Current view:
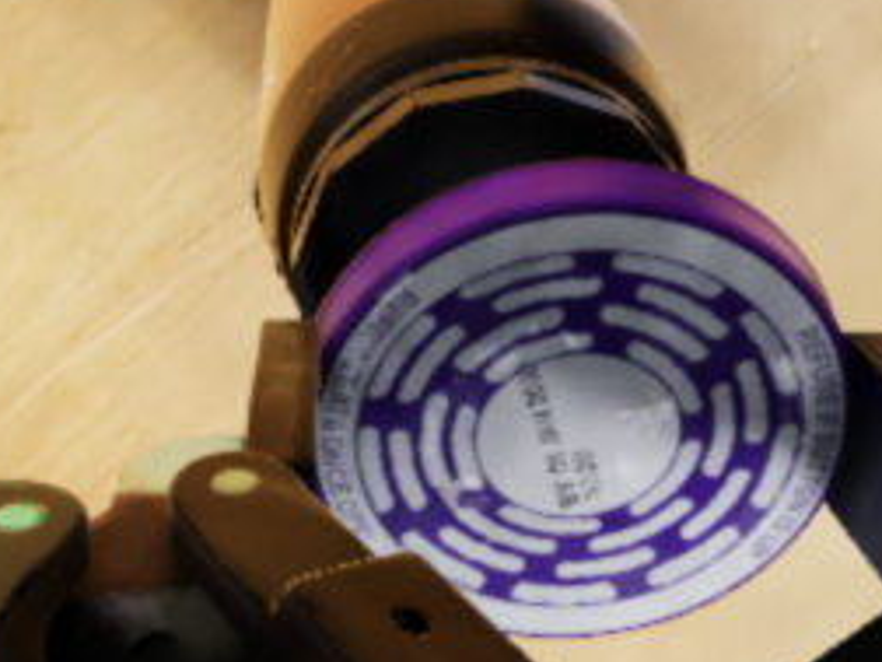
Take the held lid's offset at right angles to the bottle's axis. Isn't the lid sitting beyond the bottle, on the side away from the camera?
Yes
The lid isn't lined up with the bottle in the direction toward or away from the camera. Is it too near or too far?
Too far
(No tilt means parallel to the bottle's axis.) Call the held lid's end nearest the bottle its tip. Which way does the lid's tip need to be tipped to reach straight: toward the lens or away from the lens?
Away from the lens, by 4°.
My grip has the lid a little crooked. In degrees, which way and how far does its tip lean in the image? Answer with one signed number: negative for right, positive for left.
-3°
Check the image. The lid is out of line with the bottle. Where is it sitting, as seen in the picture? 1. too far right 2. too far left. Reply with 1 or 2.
1
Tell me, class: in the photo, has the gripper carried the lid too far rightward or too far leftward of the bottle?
It has carried it too far rightward.
